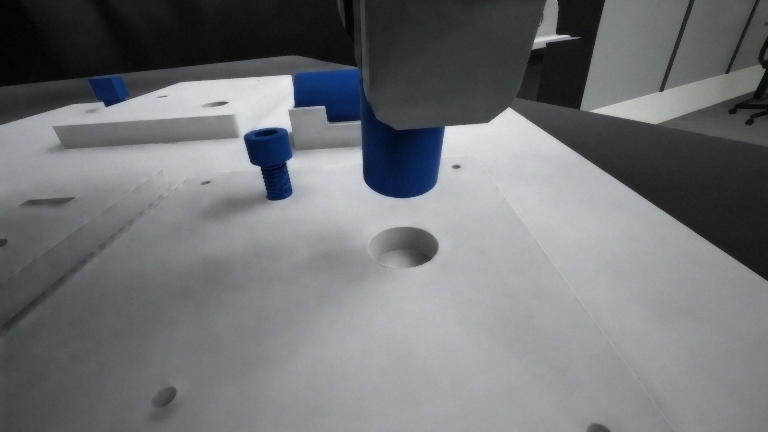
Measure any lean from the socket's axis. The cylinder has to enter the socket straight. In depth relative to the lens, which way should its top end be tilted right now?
Away from the lens
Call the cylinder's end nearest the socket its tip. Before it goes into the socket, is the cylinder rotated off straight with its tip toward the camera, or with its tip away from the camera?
It's rotated with its tip away from the camera.
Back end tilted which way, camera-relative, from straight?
Toward the camera.
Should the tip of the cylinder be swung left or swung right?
It should be swung right.
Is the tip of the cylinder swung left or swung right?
It's swung left.
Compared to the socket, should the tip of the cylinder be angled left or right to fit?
Right.
